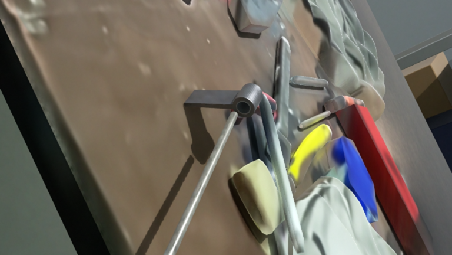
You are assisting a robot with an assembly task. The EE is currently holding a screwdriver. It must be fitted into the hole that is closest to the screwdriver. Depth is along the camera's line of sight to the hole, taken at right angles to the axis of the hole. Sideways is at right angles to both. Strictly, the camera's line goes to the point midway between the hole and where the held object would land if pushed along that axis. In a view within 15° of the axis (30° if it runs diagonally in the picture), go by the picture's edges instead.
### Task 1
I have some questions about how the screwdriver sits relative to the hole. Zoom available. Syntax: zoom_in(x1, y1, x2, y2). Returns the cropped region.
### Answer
zoom_in(180, 70, 280, 170)
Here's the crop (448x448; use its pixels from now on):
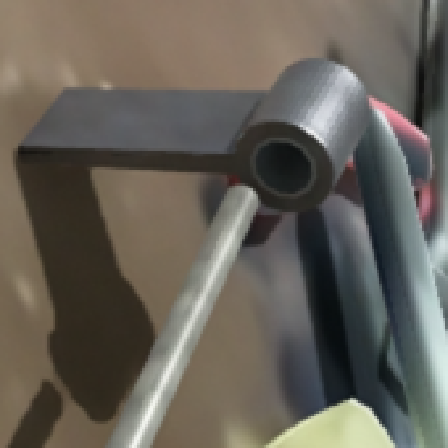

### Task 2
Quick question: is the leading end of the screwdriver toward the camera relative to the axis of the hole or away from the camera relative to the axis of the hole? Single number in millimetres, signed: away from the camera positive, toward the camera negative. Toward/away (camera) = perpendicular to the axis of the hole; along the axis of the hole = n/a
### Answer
2.6

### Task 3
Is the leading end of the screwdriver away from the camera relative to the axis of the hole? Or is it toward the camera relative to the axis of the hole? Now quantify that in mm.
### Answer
2.6 mm away

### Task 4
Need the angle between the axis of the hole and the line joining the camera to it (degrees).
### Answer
35.7

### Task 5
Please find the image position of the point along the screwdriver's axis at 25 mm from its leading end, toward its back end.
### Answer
[195, 300]

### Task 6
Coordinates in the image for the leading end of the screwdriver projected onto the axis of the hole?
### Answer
[265, 197]

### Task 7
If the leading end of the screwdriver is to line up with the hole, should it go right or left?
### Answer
Right

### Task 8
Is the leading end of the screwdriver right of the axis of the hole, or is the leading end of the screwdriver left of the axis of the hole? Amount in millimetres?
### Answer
2.7 mm left

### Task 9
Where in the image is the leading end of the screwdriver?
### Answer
[242, 199]

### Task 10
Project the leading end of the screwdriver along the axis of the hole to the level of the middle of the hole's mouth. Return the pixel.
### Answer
[260, 170]

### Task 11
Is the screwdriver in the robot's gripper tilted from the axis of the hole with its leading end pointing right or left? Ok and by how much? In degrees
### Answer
4.1° left

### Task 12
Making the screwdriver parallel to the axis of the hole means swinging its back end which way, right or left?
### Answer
Left
